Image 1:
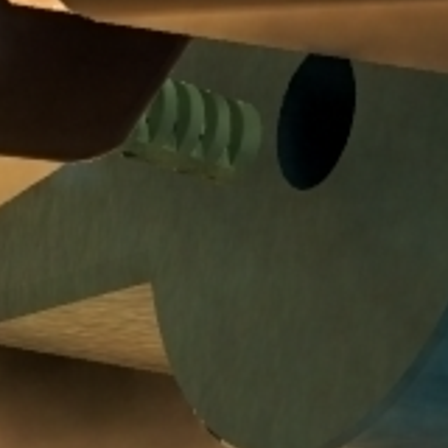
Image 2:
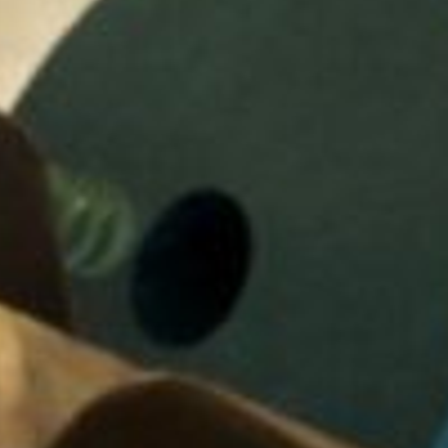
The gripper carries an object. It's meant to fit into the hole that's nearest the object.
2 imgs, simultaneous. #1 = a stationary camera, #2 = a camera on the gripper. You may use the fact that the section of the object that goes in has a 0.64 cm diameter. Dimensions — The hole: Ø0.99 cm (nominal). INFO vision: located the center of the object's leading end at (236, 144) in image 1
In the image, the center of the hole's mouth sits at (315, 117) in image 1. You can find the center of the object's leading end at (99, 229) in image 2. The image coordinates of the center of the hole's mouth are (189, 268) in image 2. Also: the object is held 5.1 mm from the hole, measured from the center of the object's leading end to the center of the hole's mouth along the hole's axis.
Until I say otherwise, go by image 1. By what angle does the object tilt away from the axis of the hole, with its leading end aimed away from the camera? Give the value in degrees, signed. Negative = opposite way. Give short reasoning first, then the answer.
If it were straight, the object would be seen about 62° from end-on
It's seen about 56° from end-on
Its rear end leans 62 - 56 = 6° toward the camera, so its leading end points away from the camera
=> 6
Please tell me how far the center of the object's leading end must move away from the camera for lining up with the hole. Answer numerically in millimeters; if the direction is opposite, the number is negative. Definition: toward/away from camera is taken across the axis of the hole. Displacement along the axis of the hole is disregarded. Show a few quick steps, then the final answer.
Image 1: leading end at (236, 144), hole at (315, 117)
Image 2: leading end at (99, 229), hole at (189, 268)
Let g be the gap along the axis, d the offset away from image 1's camera, and s the offset downward in image 1
s ≈ 2.9 mm
In image 1 it looks 4.7 mm out along the axis: 0.87 g + 0.5 d = 4.7
In image 2 it looks -0.1 mm across the axis (down is positive): -0.99 d + 0.15 s = -0.1
Solving: g = 5.1 mm, d = 0.5 mm
=> -0.5
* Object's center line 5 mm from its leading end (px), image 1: (176, 126)
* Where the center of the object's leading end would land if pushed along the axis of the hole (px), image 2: (160, 254)
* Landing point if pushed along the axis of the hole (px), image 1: (301, 158)
